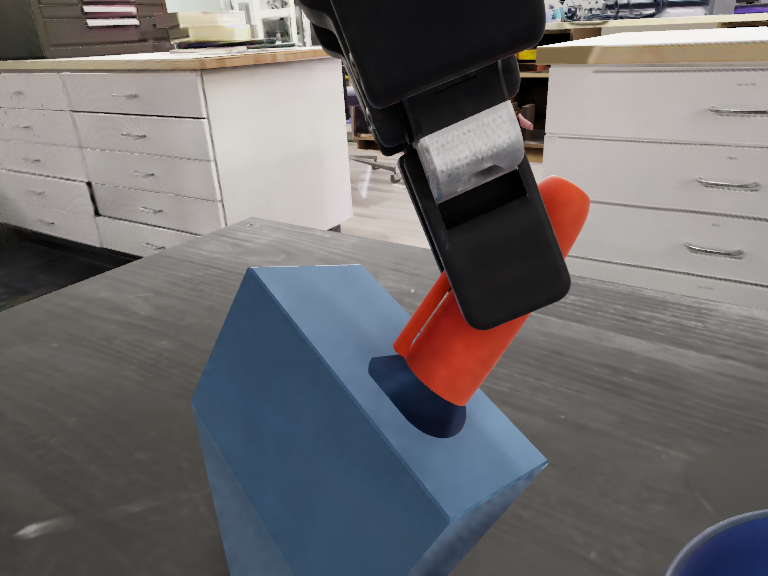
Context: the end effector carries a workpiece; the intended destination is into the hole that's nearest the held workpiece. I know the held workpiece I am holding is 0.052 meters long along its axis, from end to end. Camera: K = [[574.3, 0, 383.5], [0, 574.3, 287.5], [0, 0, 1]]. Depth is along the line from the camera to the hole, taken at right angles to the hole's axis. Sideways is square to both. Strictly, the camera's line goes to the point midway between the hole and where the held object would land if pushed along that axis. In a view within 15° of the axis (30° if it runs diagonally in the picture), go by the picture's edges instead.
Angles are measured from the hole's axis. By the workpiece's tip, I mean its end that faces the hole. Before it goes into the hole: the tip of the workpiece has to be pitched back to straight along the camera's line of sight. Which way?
Away from the lens
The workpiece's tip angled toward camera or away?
toward
